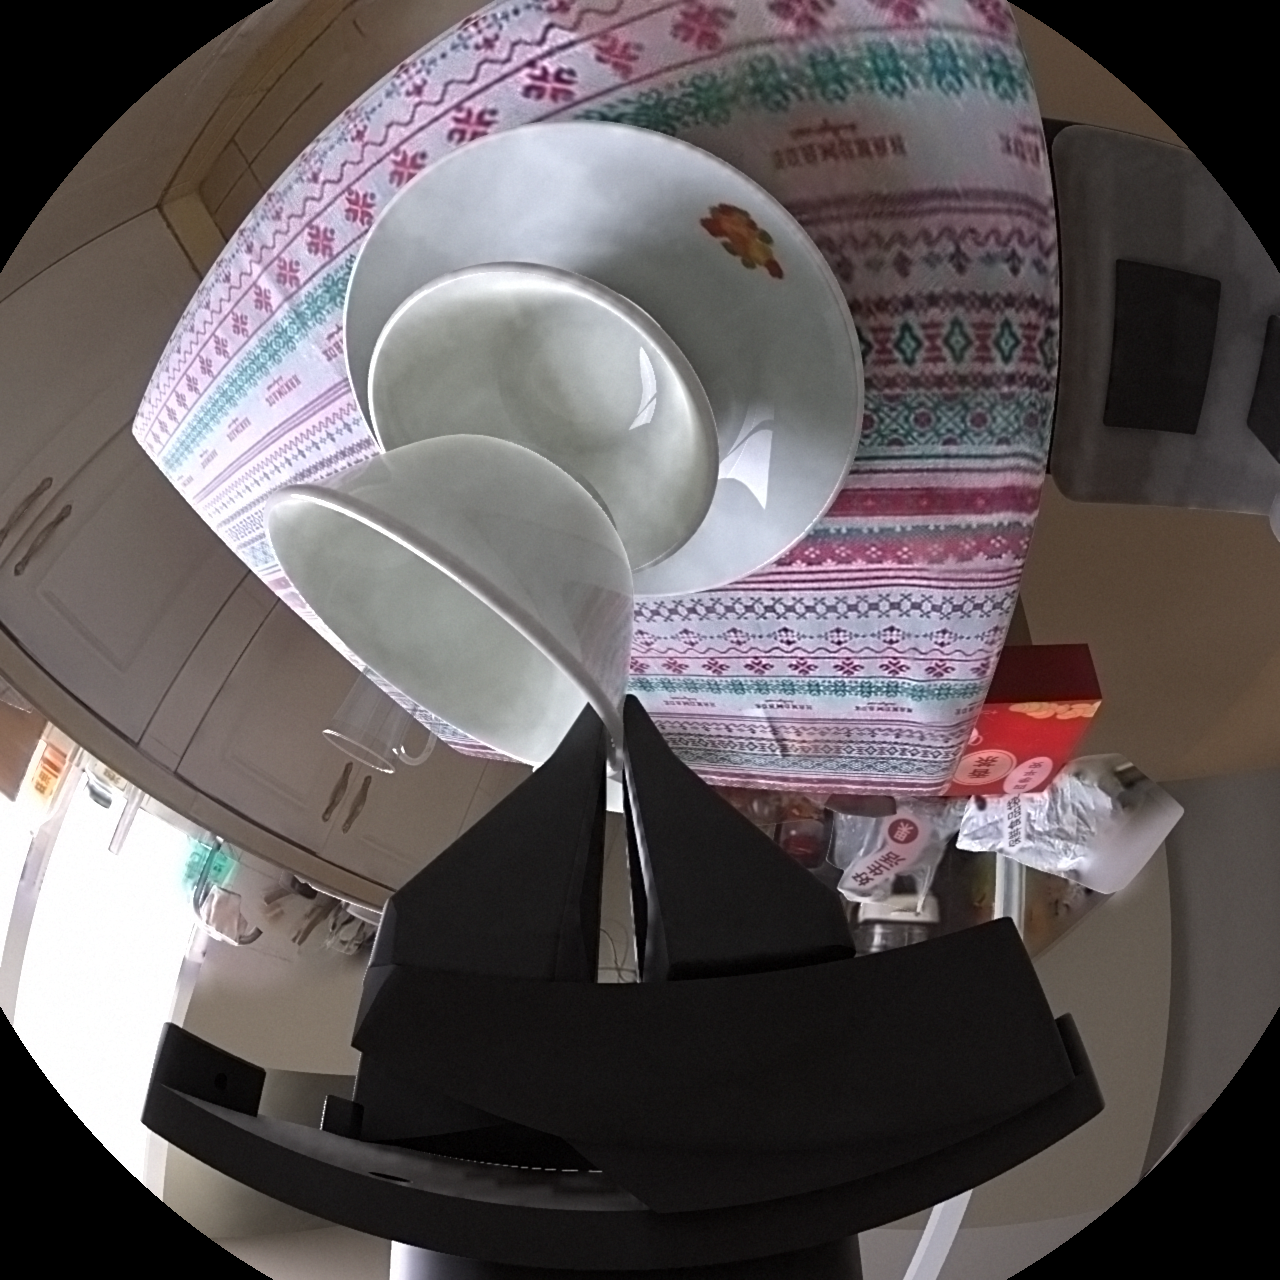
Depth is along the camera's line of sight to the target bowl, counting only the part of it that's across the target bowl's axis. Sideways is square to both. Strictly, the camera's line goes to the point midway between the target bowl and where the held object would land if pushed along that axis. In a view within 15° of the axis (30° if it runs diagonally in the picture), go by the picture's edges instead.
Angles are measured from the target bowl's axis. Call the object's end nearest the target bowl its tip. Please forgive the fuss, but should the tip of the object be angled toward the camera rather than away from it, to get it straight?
No
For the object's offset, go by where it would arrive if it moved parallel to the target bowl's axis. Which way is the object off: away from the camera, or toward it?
away
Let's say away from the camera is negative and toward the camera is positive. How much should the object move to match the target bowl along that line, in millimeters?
+12 mm
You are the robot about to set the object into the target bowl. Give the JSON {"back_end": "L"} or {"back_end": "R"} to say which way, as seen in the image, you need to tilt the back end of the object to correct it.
{"back_end": "R"}
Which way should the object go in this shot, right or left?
It should go left.
